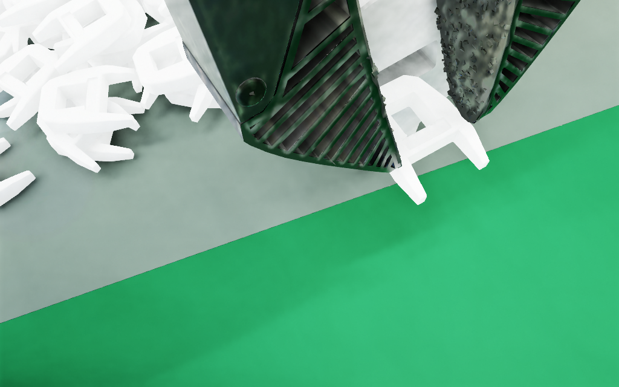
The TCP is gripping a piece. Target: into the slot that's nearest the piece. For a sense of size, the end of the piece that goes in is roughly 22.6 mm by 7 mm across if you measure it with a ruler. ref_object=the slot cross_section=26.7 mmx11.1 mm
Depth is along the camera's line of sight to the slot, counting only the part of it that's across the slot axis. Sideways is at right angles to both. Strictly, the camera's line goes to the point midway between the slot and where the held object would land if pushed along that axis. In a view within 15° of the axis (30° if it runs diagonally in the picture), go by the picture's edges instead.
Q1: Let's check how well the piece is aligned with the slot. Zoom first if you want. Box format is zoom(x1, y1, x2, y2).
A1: zoom(270, 0, 500, 230)
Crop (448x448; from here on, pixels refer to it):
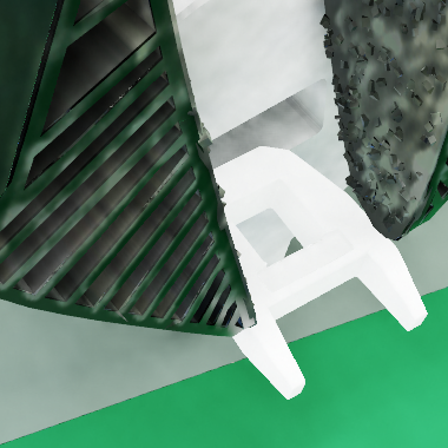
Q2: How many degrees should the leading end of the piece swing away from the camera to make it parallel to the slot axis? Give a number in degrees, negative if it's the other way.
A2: 7
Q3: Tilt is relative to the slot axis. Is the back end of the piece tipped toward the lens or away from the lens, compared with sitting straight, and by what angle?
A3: Away from the lens, 7°
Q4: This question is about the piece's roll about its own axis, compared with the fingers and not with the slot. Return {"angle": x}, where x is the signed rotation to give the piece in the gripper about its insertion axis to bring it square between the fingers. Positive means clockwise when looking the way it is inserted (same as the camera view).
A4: {"angle": -8}
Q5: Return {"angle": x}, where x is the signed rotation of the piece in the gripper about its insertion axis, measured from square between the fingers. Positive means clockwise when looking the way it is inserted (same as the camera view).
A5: {"angle": 8}
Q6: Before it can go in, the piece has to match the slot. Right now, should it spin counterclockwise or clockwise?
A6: counterclockwise
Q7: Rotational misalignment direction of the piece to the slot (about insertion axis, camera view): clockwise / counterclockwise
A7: clockwise
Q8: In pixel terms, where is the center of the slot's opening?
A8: (242, 150)
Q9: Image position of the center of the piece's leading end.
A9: (222, 175)
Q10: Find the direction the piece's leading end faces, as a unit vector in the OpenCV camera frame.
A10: [-0.52, -0.78, 0.35]
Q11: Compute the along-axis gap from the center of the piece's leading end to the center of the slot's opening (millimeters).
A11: 2.0 mm
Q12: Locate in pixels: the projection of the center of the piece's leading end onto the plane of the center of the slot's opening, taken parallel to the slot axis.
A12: (213, 166)
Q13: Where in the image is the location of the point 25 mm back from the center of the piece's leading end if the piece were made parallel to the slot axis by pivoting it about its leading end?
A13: (338, 309)
